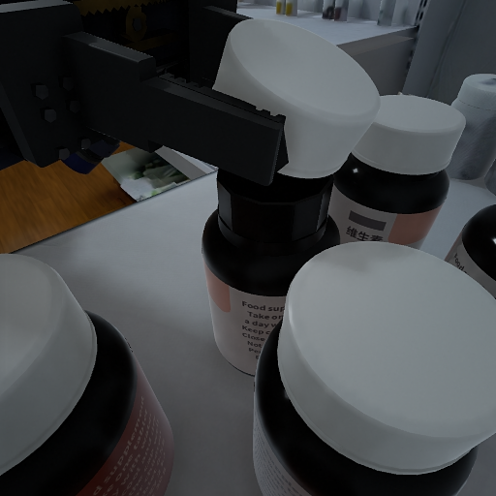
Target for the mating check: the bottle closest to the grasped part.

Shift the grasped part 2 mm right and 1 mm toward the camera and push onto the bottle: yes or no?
No. That move goes the wrong way. Tilt the grasped part's top 20 degrees left and 11 degrees away from the camera, pivoting on its lower end. Shift the grasped part 2 mm left and 1 mm toward the camera. Then guide it straight on.
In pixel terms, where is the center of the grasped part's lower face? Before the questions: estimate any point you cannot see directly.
[281, 122]
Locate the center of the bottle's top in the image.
[274, 171]
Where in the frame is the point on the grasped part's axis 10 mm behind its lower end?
[295, 94]
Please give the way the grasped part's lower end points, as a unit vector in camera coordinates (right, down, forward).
[-0.32, 0.52, 0.79]
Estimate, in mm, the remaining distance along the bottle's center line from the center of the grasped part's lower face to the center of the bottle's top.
17 mm
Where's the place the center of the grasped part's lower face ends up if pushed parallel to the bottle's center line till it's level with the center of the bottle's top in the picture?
[278, 169]
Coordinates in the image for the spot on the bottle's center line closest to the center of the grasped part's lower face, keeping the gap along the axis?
[276, 124]
